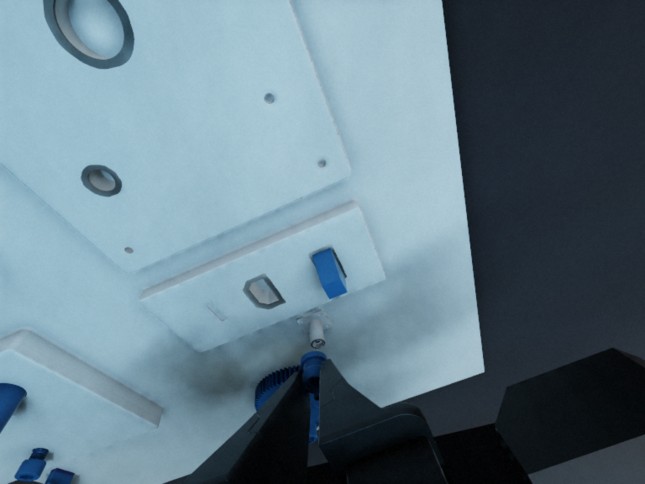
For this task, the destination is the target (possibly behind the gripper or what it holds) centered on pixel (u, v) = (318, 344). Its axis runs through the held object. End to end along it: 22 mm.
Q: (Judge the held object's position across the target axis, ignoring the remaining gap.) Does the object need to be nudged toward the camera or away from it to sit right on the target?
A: Away from it
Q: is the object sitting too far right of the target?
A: no
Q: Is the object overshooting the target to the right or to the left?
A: left
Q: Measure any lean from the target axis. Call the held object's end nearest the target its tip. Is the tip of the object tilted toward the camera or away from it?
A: away
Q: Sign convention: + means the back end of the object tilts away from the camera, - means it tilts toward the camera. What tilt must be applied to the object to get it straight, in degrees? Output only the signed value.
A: +7.7
